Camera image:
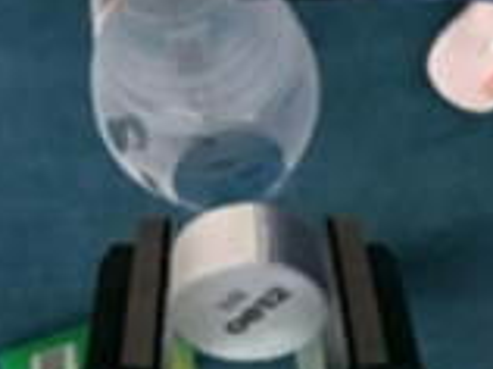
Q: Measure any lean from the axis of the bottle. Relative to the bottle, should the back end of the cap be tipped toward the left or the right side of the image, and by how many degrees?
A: Toward the right side, 10 degrees

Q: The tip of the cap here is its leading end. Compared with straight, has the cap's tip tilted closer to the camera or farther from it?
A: Farther from the camera.

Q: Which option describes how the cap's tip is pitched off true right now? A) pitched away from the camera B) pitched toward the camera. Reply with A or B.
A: A

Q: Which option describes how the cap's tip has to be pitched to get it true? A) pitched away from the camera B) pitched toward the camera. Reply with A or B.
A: B

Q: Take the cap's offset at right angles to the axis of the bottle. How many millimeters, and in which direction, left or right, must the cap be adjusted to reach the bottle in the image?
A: 1.0 mm, right

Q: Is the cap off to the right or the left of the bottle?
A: It's off to the left.

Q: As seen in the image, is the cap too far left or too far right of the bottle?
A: Too far left

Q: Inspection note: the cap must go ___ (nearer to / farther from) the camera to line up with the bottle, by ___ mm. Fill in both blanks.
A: Nearer to, 3.3 mm
